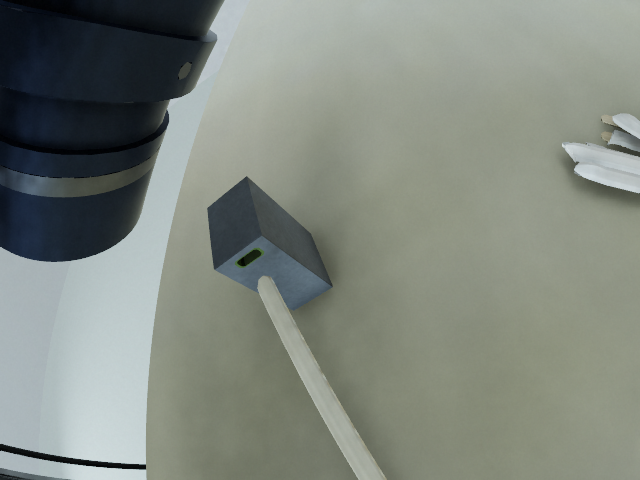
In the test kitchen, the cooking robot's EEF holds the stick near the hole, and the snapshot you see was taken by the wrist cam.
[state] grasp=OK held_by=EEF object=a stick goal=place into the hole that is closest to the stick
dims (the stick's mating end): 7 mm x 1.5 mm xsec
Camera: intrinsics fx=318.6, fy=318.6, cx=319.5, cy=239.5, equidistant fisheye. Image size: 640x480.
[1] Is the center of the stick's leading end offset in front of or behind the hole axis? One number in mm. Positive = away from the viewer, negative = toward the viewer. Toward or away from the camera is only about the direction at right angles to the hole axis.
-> -1
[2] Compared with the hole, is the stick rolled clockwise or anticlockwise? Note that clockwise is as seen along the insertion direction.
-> Anticlockwise
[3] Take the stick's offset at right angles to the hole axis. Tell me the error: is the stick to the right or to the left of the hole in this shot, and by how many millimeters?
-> To the right, 3 millimeters
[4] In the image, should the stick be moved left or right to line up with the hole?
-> Left
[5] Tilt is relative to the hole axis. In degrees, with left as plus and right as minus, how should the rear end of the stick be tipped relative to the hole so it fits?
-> +9°
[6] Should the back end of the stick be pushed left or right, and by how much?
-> Left, 9°
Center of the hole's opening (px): (249, 258)
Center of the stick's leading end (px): (261, 278)
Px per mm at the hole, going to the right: 2.7
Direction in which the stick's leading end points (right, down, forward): [-0.46, -0.67, 0.59]
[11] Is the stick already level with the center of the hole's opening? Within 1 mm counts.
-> No
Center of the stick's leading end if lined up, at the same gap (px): (254, 281)
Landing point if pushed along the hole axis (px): (256, 255)
